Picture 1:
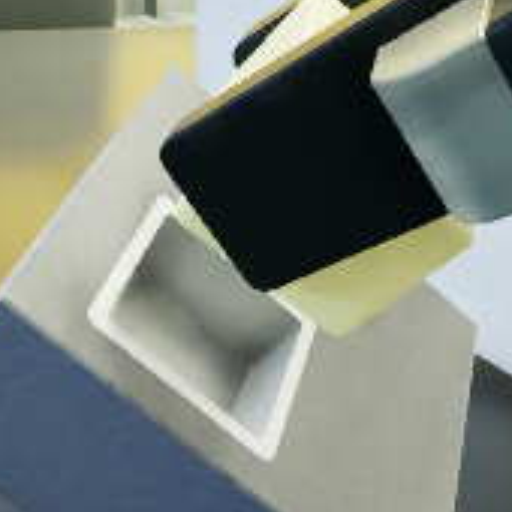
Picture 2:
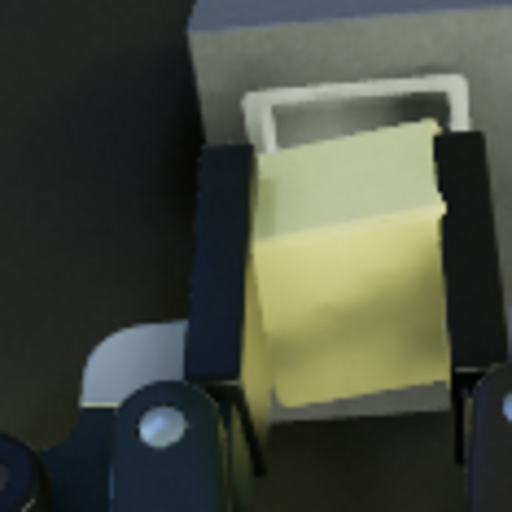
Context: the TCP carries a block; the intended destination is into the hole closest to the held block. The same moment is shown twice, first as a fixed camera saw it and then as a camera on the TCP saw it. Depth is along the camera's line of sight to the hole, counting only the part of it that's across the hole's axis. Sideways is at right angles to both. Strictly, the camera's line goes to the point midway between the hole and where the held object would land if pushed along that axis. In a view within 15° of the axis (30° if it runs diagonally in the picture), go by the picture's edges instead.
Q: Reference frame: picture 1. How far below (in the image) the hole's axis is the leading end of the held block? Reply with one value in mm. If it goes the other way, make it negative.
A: -5.2
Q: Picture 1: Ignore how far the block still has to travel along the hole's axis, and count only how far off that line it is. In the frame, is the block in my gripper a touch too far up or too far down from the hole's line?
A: up
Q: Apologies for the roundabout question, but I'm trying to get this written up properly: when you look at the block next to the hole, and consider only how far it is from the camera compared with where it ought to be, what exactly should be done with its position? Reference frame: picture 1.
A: Move it farther from the camera
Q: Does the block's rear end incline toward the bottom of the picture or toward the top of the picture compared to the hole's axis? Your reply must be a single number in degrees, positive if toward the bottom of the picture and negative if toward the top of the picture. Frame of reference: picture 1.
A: 1
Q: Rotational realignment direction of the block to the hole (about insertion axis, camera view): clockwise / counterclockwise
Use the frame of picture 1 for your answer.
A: clockwise
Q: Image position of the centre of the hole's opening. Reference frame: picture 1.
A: (212, 320)
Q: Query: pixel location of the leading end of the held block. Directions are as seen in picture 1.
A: (270, 217)
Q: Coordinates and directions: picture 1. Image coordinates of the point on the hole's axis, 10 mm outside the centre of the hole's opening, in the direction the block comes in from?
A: (255, 282)
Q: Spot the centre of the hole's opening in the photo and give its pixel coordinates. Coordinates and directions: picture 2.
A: (363, 177)
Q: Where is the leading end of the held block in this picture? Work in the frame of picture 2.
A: (358, 217)
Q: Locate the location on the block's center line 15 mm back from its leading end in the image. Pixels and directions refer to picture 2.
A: (358, 282)
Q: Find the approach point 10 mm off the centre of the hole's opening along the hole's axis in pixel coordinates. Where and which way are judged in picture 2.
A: (363, 212)
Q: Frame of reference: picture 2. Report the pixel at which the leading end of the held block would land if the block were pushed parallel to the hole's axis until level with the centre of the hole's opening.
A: (358, 147)
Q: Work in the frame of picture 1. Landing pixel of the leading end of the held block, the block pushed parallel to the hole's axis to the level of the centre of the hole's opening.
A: (184, 298)
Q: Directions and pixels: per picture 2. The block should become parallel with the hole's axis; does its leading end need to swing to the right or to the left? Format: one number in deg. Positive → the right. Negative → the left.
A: 0
